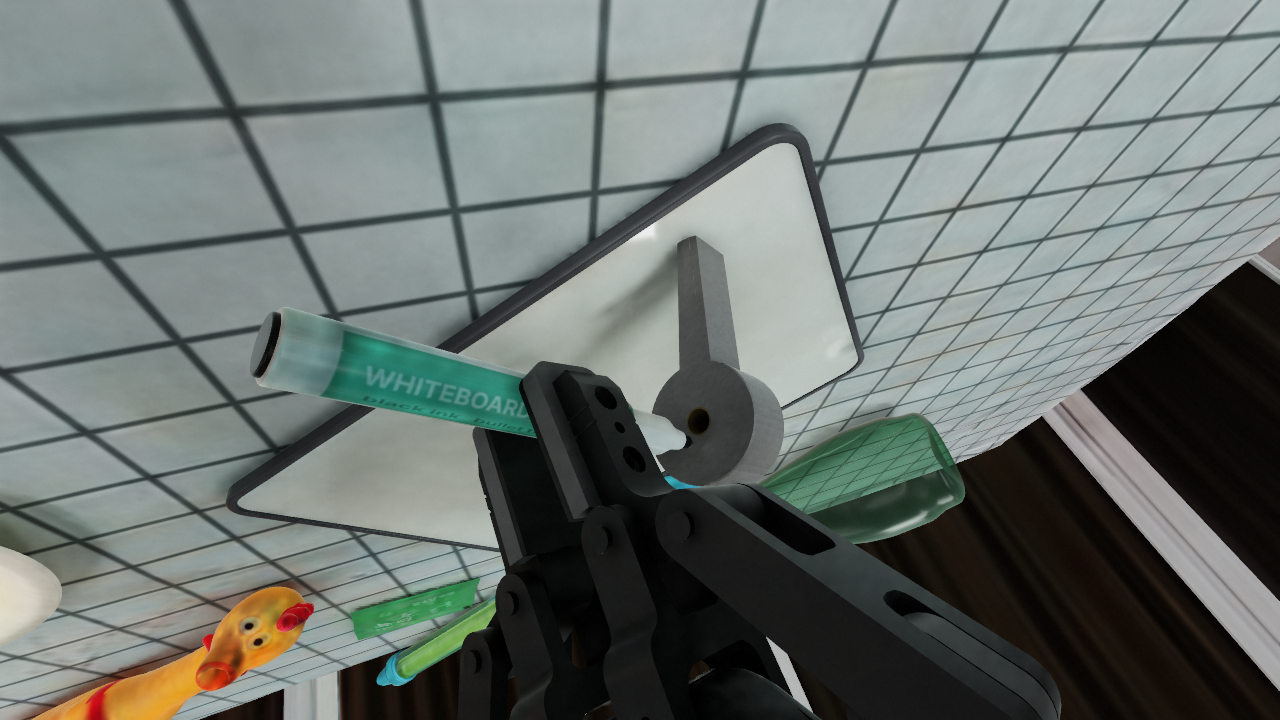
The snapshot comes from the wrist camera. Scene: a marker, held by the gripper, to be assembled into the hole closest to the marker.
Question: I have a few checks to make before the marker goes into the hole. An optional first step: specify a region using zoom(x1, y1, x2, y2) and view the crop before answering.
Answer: zoom(620, 380, 750, 510)
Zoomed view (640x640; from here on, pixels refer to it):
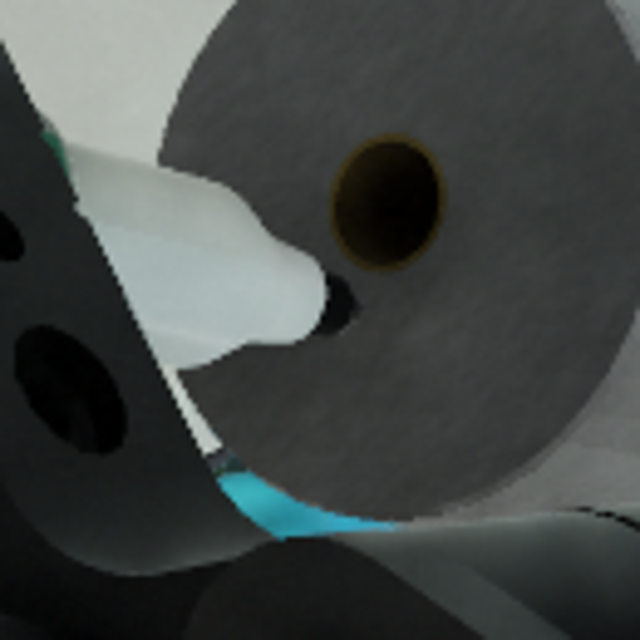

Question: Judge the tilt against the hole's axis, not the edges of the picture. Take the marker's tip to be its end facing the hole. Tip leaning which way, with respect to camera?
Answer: Toward the camera.

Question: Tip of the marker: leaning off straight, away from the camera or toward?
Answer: Toward

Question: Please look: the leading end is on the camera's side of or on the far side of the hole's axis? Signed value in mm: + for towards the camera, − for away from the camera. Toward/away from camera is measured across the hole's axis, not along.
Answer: +2.0

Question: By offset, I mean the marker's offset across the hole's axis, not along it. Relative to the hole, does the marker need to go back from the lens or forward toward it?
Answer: Back from the lens, 2.0 mm.

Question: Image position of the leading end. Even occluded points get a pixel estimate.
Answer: [355, 311]

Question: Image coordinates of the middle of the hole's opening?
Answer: [386, 202]

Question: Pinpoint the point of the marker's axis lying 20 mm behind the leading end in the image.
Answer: [154, 264]

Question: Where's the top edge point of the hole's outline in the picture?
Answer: [401, 141]

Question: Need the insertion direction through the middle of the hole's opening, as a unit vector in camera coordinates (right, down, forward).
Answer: [0.64, 0.24, 0.73]

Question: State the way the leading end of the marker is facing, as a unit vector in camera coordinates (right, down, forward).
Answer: [0.69, 0.25, 0.68]

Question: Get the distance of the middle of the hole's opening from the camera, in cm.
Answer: 18.9 cm

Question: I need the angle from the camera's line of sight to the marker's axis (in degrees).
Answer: 40 degrees

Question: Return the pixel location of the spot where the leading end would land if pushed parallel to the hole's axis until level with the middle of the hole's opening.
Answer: [383, 317]
